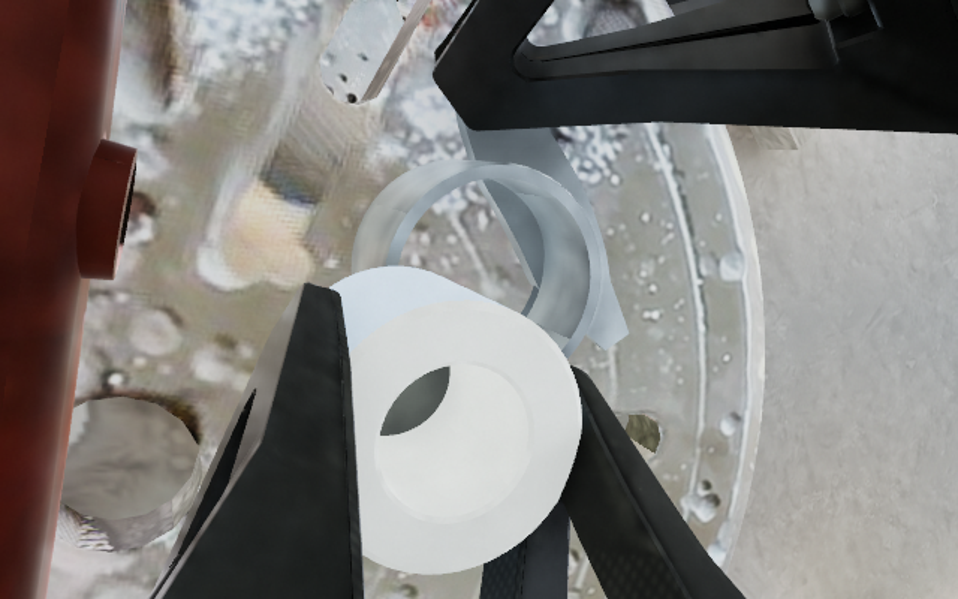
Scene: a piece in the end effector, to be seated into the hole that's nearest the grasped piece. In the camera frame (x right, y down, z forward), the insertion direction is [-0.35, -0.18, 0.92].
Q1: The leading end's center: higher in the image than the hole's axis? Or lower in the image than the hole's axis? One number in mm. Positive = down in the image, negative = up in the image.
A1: 12.4
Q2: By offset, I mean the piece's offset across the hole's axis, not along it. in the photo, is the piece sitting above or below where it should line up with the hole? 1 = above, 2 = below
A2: 2
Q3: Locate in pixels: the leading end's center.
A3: [389, 374]
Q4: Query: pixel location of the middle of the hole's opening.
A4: [497, 283]
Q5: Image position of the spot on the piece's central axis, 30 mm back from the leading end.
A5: [451, 437]
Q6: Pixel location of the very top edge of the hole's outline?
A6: [497, 177]
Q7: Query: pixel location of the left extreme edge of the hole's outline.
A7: [395, 290]
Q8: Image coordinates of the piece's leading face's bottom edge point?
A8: [392, 478]
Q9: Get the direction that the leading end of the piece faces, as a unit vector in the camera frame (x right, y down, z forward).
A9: [-0.35, -0.17, 0.92]
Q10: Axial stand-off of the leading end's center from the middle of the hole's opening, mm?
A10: 4.6 mm
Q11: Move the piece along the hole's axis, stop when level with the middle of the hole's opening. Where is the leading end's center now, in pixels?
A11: [382, 366]
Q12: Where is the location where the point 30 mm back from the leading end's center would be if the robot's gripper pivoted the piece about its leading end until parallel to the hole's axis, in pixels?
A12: [452, 439]
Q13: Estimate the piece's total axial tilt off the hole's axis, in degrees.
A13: 0°
